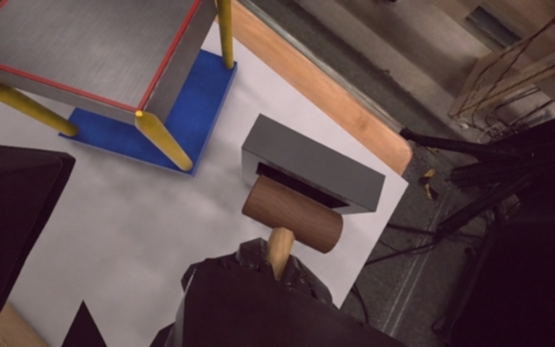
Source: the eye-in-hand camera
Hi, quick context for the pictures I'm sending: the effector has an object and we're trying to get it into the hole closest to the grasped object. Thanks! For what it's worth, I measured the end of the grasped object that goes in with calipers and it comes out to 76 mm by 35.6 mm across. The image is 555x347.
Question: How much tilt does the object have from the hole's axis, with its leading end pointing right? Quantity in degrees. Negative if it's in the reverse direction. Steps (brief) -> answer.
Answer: Leading end at (299, 195)
50 mm back along its center line: (276, 251)
If it were straight, that would be at (276, 251)
The difference has a component of 0.2 px right
At about 1.3 px/mm, that's 0.2 / 1.3 = 0.2 mm
Its tail end leans asin(0.2 / 50) = 0° that way
So: 0
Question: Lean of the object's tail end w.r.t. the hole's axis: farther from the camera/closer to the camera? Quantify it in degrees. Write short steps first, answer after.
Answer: If it were straight, the object would be seen about 76° from end-on
It's seen about 67° from end-on
Its tail end leans 76 - 67 = 9° closer to the camera, so its leading end points farther from the camera
So: closer, 9°
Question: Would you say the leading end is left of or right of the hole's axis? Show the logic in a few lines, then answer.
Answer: Leading end at (299, 195), hole at (298, 188)
Gap along the axis ≈ 4.7 mm
Pushed straight in, it lands at (301, 190)
Its miss has a component of 3.0 px right
Scale that way ≈ 1.16 px/mm
Offset = 3.0 / 1.16 = 2.6 mm
So: right
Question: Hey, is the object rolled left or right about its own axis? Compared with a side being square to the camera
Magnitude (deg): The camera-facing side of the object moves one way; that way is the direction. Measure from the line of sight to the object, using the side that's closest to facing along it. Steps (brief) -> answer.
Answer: Across its leading end, its midline runs from (260, 175) to (337, 214)
Square to the camera, that would run from (259, 178) to (341, 212)
So it's rolled about 10° right
So: right, 10°
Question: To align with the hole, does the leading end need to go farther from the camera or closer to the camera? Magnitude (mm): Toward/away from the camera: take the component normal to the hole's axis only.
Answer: Hard to tell from this view: probably between 11.0 mm closer and 3.0 mm farther. A closer look or another angle would help.
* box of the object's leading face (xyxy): [258, 172, 341, 215]
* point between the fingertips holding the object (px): (271, 263)
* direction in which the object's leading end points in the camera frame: [0.39, -0.81, 0.44]
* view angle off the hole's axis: 74°
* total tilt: 10°
